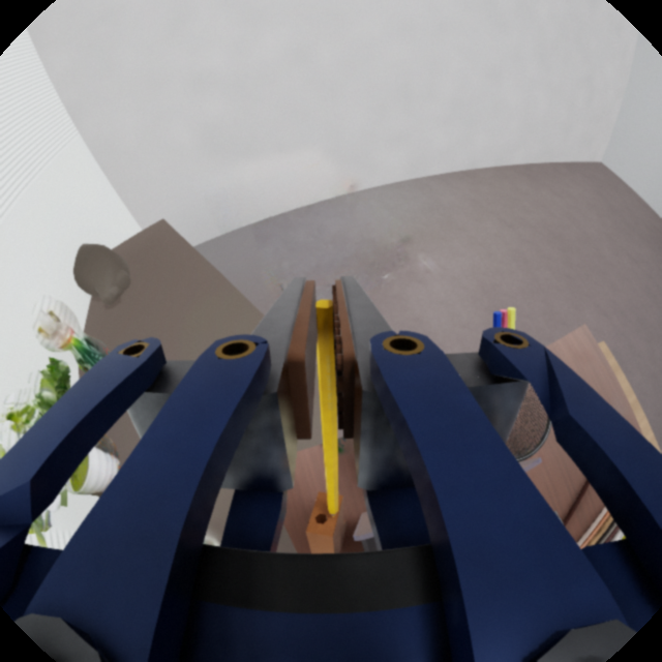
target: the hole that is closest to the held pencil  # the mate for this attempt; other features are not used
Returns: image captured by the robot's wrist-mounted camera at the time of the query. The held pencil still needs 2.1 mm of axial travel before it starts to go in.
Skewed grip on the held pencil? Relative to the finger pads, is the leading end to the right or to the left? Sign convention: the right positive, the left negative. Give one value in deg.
0

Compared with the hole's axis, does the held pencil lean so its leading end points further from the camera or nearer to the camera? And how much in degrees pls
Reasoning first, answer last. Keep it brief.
If it were straight, the held pencil would be seen about 28° from end-on
It's seen about 24° from end-on
Its tail end leans 28 - 24 = 4° nearer to the camera, so its leading end points further from the camera
Answer: 4 degrees further

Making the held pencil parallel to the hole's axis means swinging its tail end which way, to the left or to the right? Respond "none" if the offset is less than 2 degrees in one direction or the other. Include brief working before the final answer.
Leading end at (333, 516)
50 mm back along its center line: (332, 484)
If it were straight, that would be at (330, 478)
The difference has a component of 0.6 px to the right
At about 1.68 px/mm, that's 0.6 / 1.68 = 0.4 mm
Its tail end leans asin(0.4 / 50) = 0° that way
Answer: none

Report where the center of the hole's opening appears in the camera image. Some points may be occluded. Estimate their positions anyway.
(321, 518)

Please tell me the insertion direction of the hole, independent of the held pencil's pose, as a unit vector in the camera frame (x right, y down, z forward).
[0.04, 0.90, 0.44]

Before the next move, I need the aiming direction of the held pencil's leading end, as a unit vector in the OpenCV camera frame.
[0.03, 0.86, 0.51]

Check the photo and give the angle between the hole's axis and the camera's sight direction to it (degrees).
28

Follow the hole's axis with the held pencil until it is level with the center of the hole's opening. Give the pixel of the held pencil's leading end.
(333, 517)

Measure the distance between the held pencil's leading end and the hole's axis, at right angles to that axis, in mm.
9.0
